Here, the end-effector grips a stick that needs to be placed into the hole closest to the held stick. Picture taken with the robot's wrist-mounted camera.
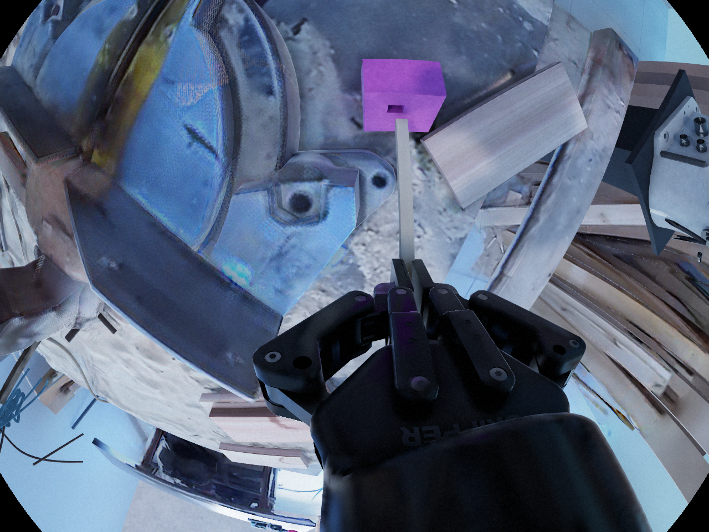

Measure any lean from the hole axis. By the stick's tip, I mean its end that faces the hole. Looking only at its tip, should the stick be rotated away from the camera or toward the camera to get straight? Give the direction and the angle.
Toward the camera, 7°
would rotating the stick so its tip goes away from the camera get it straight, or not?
no
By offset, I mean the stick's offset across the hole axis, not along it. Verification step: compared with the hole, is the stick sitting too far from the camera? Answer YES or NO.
YES
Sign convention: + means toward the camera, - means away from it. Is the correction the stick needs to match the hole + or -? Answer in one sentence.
The correction is +.
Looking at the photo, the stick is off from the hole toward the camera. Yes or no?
No
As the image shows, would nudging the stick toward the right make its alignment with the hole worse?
Yes
